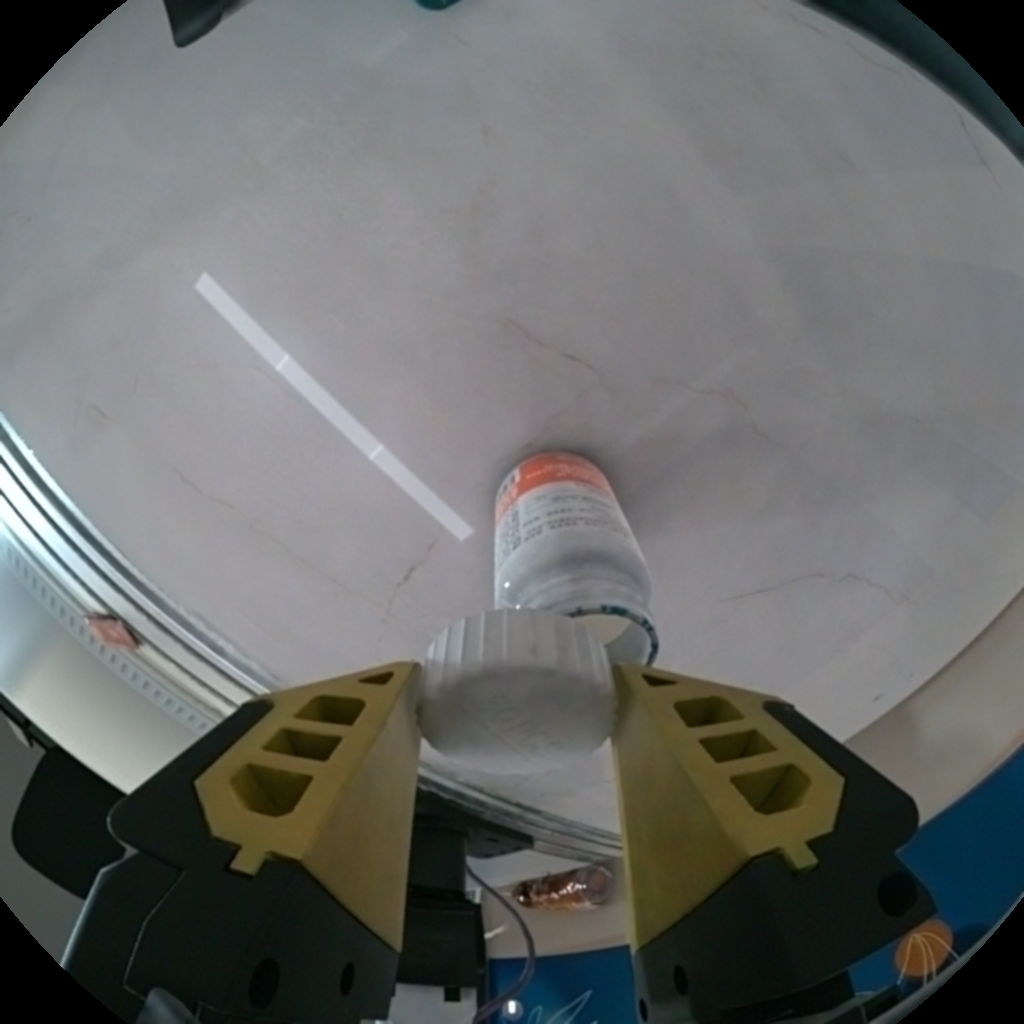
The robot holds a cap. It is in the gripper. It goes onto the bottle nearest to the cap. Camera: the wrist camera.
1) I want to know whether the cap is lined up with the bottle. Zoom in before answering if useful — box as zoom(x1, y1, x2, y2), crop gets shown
zoom(260, 440, 730, 910)
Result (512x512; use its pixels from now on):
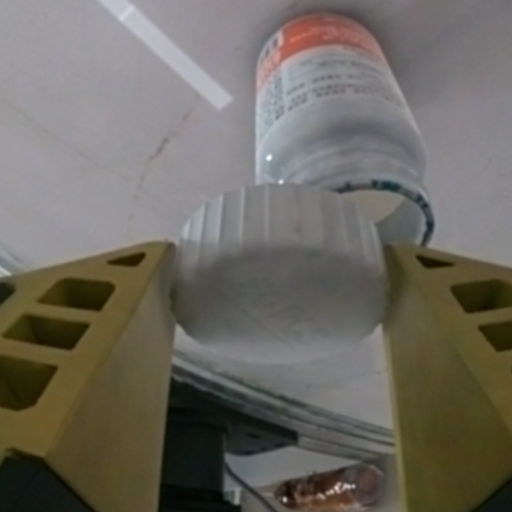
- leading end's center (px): [279, 256]
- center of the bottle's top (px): [357, 241]
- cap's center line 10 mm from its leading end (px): [280, 294]
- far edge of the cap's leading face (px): [290, 311]
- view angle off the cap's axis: 49.4°
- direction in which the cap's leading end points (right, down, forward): [-0.01, -0.47, 0.88]
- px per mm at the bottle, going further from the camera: 2.8
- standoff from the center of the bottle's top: 0.41 cm
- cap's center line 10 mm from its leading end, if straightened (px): [280, 295]
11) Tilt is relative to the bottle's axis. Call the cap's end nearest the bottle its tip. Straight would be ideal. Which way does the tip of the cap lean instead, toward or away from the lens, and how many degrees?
Away from the lens, 2.4°
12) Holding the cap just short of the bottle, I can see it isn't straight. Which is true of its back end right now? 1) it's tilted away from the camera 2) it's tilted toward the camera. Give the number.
2
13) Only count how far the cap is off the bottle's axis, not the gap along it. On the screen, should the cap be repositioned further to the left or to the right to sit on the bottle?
It should be repositioned further to the right.
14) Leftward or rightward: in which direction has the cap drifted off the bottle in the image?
Leftward
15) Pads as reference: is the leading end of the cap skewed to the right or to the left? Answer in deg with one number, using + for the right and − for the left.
-0.5
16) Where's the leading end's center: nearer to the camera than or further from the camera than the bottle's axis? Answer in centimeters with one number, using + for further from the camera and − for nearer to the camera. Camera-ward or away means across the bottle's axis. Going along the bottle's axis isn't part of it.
-0.35
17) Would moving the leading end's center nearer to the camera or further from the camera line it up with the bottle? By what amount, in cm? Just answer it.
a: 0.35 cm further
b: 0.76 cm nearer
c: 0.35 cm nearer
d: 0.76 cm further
a
